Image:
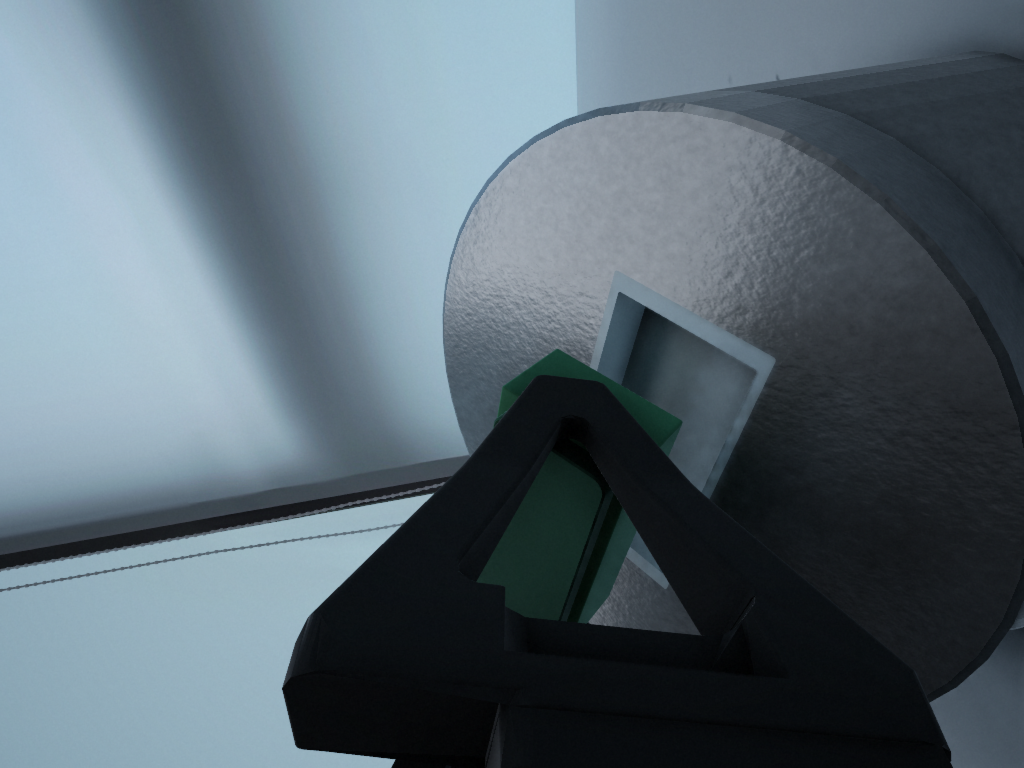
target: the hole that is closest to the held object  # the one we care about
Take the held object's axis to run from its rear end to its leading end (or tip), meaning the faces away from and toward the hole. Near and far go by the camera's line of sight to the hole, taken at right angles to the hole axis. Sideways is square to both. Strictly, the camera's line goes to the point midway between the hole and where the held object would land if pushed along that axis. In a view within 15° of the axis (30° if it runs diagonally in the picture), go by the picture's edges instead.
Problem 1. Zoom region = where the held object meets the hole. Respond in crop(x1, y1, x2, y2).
crop(360, 210, 880, 730)
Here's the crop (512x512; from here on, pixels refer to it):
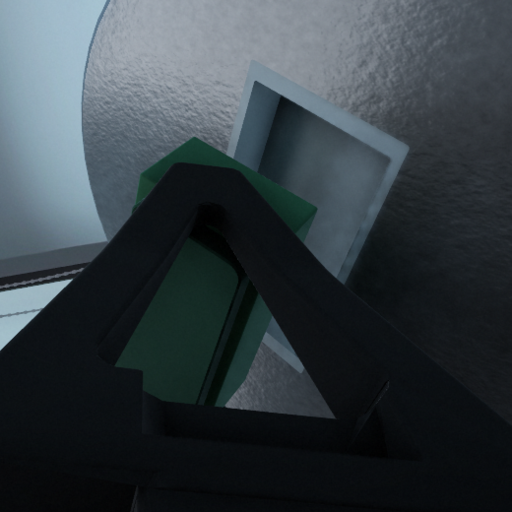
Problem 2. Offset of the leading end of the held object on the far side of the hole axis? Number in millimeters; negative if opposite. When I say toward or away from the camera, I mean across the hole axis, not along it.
8.3
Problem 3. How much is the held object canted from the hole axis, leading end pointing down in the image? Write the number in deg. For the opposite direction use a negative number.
-7
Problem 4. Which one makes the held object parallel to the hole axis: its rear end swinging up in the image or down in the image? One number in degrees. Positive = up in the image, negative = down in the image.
7
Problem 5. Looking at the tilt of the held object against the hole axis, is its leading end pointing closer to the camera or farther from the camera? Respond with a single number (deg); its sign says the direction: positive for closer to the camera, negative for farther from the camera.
-2
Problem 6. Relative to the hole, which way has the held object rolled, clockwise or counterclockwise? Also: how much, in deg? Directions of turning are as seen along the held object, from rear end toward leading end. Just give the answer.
clockwise, 1°
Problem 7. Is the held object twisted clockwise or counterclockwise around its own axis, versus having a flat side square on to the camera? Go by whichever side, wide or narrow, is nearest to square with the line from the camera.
counterclockwise
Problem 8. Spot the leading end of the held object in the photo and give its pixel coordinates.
(221, 268)
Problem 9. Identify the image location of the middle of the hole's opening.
(278, 229)
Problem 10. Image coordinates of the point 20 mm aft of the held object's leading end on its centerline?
(172, 316)
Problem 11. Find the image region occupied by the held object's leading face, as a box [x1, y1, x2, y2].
[152, 135, 318, 380]
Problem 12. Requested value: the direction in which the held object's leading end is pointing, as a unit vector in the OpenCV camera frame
[0.62, -0.43, 0.66]
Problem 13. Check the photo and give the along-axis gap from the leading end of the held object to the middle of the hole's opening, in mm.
15.4 mm
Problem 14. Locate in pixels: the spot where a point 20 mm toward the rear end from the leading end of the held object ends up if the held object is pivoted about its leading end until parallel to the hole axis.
(164, 308)
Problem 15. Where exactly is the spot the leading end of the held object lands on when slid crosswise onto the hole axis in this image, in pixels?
(239, 256)
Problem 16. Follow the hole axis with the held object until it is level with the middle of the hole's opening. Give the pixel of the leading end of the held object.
(259, 242)
